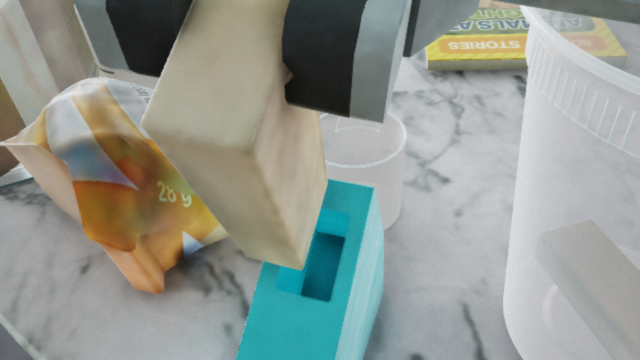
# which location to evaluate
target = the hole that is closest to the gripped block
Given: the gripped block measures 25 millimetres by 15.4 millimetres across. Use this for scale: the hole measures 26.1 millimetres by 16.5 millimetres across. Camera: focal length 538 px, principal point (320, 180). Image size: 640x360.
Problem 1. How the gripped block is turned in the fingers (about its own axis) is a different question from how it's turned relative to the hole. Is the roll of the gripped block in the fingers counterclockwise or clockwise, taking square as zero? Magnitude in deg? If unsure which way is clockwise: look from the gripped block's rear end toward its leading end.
clockwise, 1°
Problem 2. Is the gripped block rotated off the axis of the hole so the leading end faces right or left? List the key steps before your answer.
Leading end at (287, 218)
50 mm back along its center line: (255, 134)
If it were straight, that would be at (226, 143)
The difference has a component of 27.5 px right
At about 5.56 px/mm, that's 27.5 / 5.56 = 4.9 mm
Its rear end leans asin(4.9 / 50) = 6° that way, so its leading end points left
Final answer: left
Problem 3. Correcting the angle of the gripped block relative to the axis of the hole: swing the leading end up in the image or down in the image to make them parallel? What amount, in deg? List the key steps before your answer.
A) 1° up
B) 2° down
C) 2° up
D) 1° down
Leading end at (287, 218)
50 mm back along its center line: (255, 134)
If it were straight, that would be at (226, 143)
The difference has a component of 8.2 px up in the image
At about 5.28 px/mm, that's 8.2 / 5.28 = 1.6 mm
Its rear end leans asin(1.6 / 50) = 2° that way, so its leading end points down in the image
Final answer: C
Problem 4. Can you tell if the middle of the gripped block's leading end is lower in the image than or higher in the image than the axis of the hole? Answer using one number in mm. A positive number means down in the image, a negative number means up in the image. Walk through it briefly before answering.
Leading end at (287, 218), hole at (313, 251)
Gap along the axis ≈ 18.0 mm
Pushed straight in, it lands at (301, 234)
Its miss has a component of 16.8 px up in the image
Scale that way ≈ 3.39 px/mm
Offset = 16.8 / 3.39 = 5.0 mm
Final answer: -5.0
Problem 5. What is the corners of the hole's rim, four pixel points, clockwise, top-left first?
(297, 203), (351, 213), (329, 302), (274, 289)
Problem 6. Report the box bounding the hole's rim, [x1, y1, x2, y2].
[274, 203, 351, 302]
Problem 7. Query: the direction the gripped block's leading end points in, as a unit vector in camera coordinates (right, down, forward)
[0.06, 0.36, 0.93]
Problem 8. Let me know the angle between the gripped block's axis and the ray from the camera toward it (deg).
18°
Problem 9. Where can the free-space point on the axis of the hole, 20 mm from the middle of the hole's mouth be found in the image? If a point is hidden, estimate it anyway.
(299, 234)
